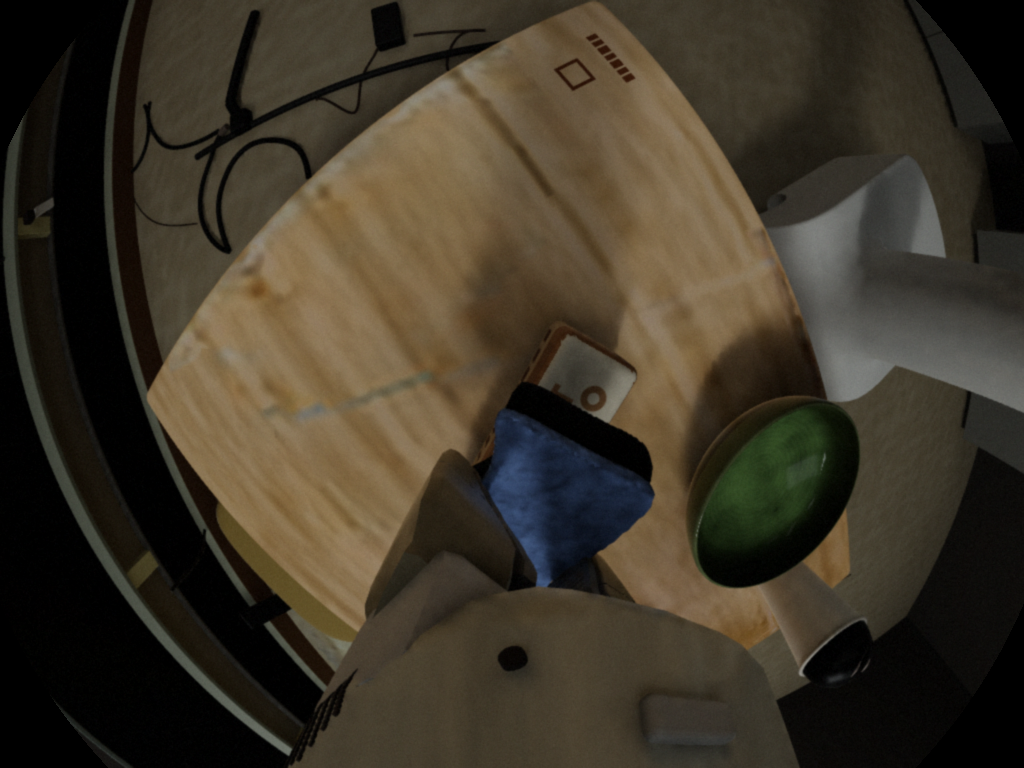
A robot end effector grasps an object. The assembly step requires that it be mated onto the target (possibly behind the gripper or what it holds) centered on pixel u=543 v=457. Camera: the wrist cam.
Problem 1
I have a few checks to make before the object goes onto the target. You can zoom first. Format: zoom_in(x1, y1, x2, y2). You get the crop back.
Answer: zoom_in(300, 240, 740, 680)
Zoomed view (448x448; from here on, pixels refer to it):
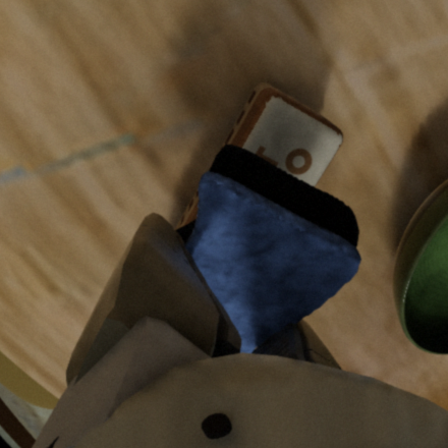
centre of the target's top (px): (247, 221)
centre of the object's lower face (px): (237, 248)
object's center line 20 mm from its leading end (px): (228, 270)
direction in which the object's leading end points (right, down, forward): [0.26, -0.33, 0.91]
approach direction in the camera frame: [-0.01, -0.28, 0.96]
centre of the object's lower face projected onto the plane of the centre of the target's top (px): (233, 214)
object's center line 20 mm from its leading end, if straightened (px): (240, 269)
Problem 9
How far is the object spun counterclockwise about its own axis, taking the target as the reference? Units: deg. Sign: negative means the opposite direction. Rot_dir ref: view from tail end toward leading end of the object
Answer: 0.7
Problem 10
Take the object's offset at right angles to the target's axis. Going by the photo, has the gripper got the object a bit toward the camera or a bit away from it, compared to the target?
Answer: A bit toward the camera, 6 mm.
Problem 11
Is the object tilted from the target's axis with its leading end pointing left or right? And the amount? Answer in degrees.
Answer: 16.5 degrees right
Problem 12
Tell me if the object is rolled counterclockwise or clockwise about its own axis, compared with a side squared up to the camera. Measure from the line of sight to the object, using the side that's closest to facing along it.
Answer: clockwise
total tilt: 16.5 degrees
